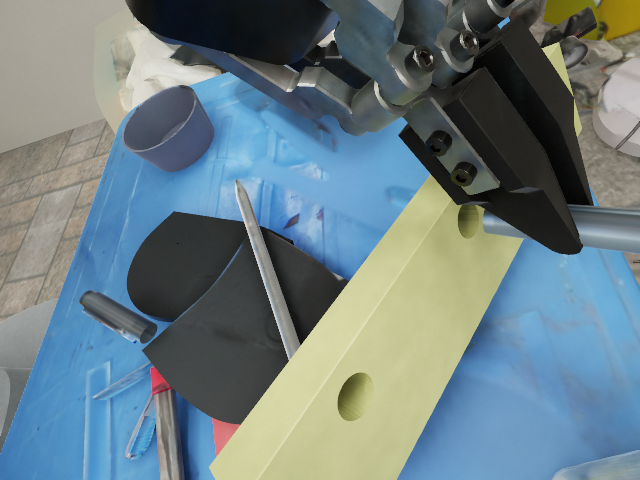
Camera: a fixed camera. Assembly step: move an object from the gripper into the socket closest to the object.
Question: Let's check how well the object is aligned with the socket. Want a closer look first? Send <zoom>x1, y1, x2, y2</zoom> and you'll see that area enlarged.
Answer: <zoom>390, 120, 630, 360</zoom>
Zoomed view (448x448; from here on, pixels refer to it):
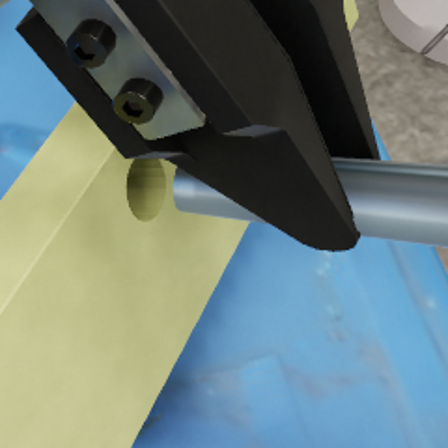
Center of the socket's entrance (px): (146, 186)
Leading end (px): (188, 180)
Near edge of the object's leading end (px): (173, 181)
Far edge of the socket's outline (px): (166, 186)
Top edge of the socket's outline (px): (147, 151)
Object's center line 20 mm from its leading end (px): (317, 193)
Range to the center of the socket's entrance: 13.8 cm
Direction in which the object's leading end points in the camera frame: [-0.65, -0.15, 0.75]
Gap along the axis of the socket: 0.010 m
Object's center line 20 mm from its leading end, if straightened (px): (314, 178)
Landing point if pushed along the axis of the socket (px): (135, 181)
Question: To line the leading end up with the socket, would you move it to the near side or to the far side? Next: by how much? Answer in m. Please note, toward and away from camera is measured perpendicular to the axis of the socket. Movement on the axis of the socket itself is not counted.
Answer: 0.004 m to the far side
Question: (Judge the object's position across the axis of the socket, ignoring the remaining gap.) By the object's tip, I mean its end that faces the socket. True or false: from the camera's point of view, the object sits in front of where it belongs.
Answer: True
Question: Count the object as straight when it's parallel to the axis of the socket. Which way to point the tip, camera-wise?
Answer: Away from the camera.
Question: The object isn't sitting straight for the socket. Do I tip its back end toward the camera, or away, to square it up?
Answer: Toward
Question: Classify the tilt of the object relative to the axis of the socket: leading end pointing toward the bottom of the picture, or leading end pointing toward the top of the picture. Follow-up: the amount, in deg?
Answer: 7 degrees up
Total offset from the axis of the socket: 0.004 m
